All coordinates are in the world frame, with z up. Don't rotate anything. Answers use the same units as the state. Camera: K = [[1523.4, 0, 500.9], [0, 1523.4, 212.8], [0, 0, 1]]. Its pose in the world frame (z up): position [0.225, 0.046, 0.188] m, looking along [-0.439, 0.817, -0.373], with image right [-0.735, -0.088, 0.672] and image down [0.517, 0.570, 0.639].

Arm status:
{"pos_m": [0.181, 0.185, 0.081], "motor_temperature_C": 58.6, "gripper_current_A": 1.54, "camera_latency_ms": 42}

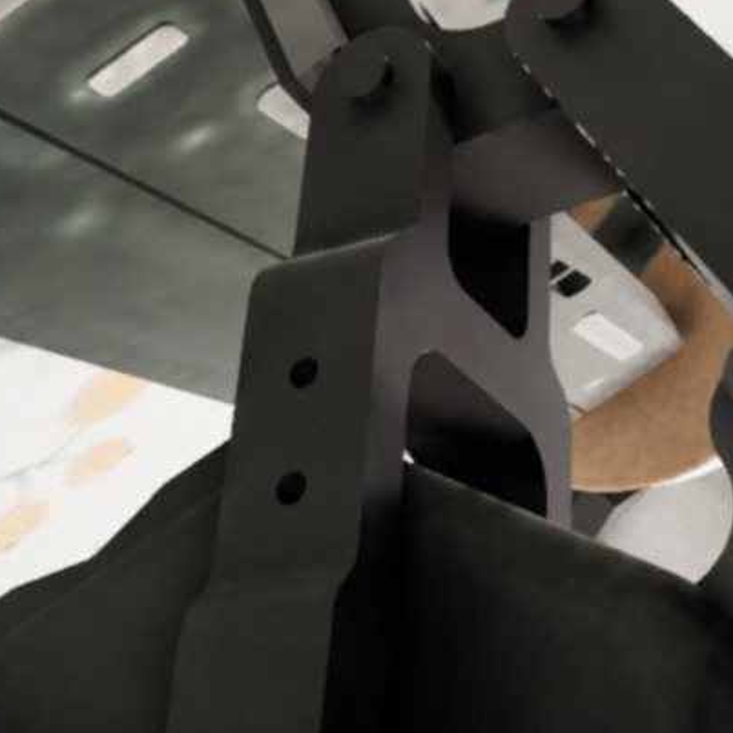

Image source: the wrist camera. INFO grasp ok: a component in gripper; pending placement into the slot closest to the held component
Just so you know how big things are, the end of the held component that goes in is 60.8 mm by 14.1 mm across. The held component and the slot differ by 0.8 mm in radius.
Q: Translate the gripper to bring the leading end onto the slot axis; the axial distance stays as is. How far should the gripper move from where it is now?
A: [-0.019, -0.015, -0.016]
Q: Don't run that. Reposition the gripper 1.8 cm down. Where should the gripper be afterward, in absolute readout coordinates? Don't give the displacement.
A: [0.181, 0.185, 0.063]
